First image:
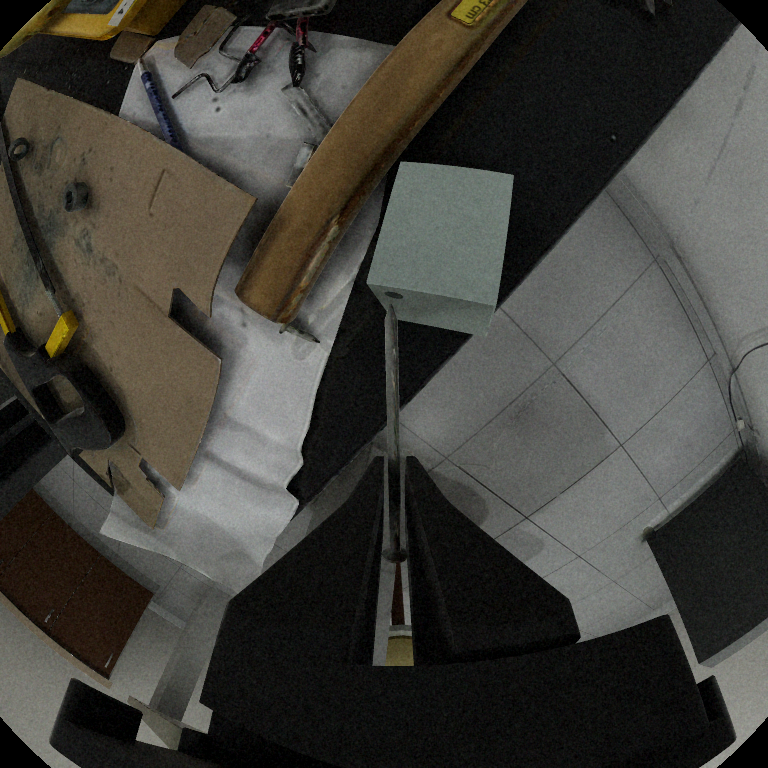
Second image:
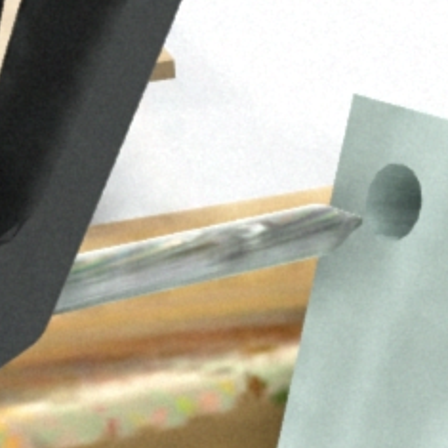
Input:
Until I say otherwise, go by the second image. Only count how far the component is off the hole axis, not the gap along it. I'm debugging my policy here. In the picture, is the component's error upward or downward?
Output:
Downward

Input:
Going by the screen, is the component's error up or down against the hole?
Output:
The error is down on the screen.

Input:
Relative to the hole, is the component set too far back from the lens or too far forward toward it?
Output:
Too far back from the lens, 1.1 mm.

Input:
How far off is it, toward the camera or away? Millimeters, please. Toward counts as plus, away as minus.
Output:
-1.1 mm

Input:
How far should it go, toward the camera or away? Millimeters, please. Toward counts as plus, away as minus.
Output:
+1.1 mm

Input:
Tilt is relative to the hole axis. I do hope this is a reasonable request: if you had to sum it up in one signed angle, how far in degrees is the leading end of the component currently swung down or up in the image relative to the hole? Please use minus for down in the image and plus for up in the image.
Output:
+12°

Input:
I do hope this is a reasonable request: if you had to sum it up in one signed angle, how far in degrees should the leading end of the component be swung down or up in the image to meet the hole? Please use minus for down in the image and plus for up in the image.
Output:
-12°

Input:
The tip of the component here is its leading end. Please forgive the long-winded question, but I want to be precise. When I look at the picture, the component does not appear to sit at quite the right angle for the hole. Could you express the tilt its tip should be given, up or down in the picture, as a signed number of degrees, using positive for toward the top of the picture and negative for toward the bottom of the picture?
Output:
-12°

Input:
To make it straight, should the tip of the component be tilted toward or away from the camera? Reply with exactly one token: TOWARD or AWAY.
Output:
TOWARD

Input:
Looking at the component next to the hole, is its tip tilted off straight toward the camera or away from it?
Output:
Its tip is tilted off away from the camera.
